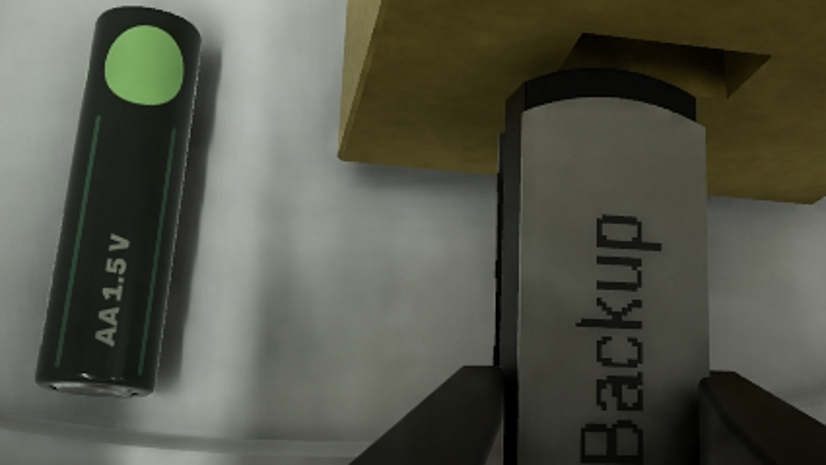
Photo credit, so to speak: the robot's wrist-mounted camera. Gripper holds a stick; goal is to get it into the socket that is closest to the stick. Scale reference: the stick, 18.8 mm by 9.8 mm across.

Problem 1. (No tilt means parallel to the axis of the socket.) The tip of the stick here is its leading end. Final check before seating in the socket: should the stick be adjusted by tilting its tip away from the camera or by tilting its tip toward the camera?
It should be adjusted by tilting its tip 8° away from the camera.
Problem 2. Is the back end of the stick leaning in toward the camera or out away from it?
away
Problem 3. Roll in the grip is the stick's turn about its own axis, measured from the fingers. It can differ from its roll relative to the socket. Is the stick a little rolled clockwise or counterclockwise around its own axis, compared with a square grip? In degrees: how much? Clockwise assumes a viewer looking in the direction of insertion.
clockwise, 15°
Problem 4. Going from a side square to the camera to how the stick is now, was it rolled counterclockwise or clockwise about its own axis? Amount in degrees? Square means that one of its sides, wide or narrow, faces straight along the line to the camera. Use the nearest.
clockwise, 20°
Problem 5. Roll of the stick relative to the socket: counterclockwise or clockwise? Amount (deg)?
clockwise, 1°
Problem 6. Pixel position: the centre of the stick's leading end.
(599, 78)
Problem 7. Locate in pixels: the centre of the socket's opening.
(659, 67)
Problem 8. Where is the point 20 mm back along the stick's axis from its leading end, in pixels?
(599, 273)
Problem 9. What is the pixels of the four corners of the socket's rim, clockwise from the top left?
(582, 32), (773, 55), (726, 99), (551, 79)
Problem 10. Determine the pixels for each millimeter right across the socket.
9.9
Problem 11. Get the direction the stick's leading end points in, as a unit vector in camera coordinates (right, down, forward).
[0.03, -0.98, 0.20]
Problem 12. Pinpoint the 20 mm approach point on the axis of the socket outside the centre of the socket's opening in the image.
(667, 256)
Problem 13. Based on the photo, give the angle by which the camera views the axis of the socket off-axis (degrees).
64°
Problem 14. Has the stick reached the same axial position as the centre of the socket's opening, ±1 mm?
yes
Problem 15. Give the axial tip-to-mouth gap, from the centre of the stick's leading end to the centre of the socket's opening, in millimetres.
1 mm
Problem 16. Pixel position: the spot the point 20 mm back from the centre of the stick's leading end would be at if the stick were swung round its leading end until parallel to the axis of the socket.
(604, 267)
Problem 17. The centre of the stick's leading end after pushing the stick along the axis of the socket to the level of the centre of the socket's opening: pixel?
(599, 70)
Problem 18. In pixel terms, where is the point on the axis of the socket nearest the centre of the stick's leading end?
(659, 76)
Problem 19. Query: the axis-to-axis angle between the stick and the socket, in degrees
8°
